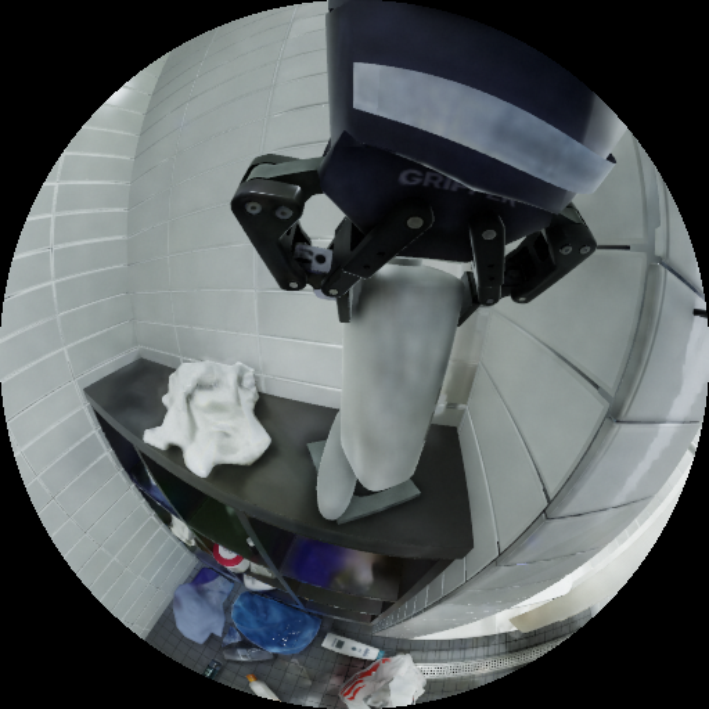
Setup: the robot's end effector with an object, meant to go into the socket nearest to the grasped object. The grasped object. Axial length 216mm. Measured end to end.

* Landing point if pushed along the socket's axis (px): (372, 479)
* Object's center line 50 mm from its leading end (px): (381, 423)
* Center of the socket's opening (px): (362, 466)
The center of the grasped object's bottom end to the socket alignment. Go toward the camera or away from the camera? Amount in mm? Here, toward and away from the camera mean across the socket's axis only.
Hard to tell from this view: somewhere between 15 mm away and 25 mm away. A closer look or another angle would help.
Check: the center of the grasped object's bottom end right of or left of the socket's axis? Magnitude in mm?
Right, 13 mm
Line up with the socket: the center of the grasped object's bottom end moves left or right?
Left
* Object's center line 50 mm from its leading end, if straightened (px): (381, 420)
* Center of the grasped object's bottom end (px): (376, 458)
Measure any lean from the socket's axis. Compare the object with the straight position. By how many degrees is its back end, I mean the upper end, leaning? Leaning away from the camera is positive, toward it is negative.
-6°
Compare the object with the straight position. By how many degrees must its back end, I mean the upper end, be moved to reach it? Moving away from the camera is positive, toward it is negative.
+6°
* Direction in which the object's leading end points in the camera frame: [-0.04, 0.88, 0.47]
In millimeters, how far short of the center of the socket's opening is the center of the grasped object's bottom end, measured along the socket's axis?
Can't tell exactly from this far: roughly 26 to 57 mm. A closer look would help.
